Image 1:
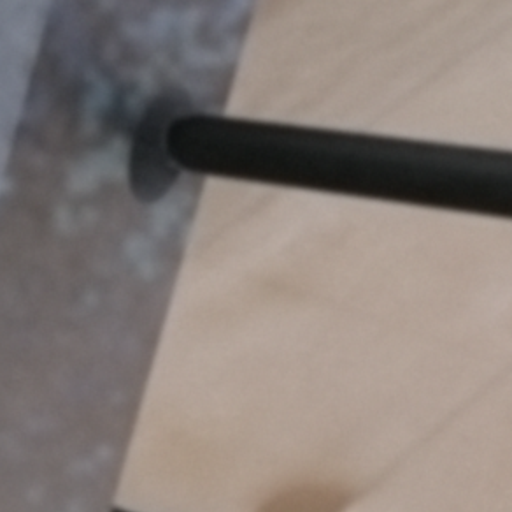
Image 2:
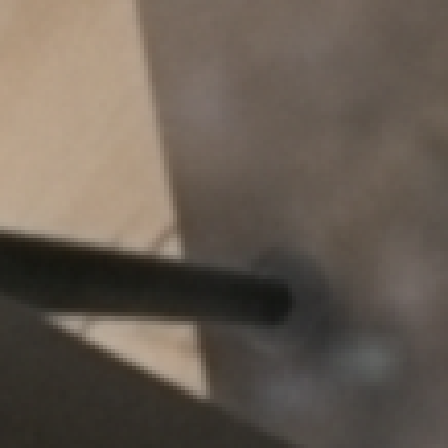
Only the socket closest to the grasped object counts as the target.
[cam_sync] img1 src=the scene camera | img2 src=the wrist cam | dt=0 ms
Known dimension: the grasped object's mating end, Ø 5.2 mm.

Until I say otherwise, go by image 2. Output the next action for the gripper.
Swing the grasped object's back end 8° up in the image and 5° away from the camera, pivoting on its leading end. Then guide it straight in.
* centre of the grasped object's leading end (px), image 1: [168, 140]
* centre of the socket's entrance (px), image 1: [161, 144]
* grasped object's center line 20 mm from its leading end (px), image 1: [395, 169]
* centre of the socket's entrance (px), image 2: [280, 298]
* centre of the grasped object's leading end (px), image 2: [280, 301]
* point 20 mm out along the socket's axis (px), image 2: [153, 245]
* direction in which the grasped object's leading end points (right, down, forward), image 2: [0.56, 0.09, 0.82]
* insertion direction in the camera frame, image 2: [0.58, 0.24, 0.78]
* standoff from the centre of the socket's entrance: 0.6 mm
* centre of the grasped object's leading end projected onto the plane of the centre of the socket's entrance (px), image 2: [284, 303]
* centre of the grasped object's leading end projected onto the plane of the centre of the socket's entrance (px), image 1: [162, 137]
